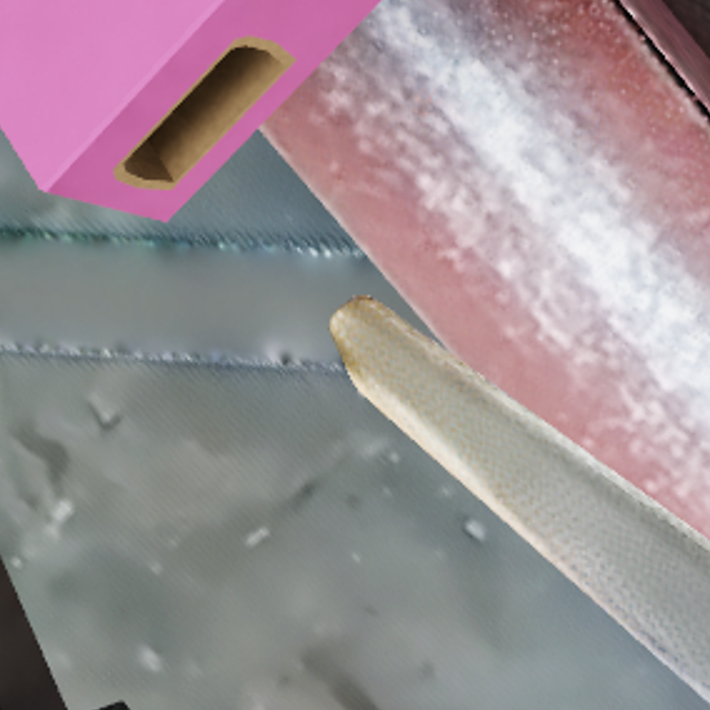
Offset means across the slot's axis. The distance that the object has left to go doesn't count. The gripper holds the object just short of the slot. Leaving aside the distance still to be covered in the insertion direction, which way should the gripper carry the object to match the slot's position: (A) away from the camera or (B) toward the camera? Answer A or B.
B
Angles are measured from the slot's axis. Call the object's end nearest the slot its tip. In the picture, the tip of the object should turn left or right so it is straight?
right
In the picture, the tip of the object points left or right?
left
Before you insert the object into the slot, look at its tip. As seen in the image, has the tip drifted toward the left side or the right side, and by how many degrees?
The left side, 16 degrees
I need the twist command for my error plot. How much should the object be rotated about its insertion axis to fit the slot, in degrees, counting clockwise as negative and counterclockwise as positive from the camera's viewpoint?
-22°
